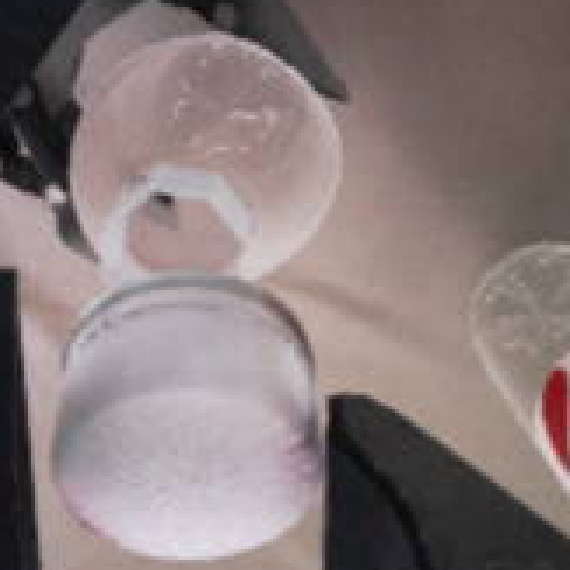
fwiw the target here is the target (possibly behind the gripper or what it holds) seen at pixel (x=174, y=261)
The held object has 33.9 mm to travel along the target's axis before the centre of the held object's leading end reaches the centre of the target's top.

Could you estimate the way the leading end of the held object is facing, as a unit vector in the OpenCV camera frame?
[-0.01, -0.61, 0.79]
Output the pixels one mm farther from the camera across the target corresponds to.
5.4
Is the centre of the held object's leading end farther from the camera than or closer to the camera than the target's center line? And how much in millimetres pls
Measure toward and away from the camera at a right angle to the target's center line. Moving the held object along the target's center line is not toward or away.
2.4 mm farther
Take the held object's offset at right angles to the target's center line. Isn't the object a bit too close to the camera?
No
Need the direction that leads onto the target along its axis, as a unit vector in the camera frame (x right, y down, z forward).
[0.08, -0.37, 0.93]
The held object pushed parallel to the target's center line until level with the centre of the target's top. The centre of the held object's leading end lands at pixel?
(207, 284)
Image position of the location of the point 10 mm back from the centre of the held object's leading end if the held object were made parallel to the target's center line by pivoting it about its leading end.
(180, 407)
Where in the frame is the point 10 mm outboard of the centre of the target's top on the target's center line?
(167, 280)
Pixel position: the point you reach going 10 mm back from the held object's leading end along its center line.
(187, 425)
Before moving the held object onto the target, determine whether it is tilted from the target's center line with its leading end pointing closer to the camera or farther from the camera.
Closer
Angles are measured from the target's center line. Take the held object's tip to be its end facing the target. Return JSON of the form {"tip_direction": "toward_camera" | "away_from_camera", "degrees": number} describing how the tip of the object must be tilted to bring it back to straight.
{"tip_direction": "away_from_camera", "degrees": 14.4}
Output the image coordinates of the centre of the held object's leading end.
(188, 371)
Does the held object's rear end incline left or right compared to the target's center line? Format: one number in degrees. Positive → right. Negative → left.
8.6
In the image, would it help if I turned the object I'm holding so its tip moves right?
Yes
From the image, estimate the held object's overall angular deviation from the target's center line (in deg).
16.7
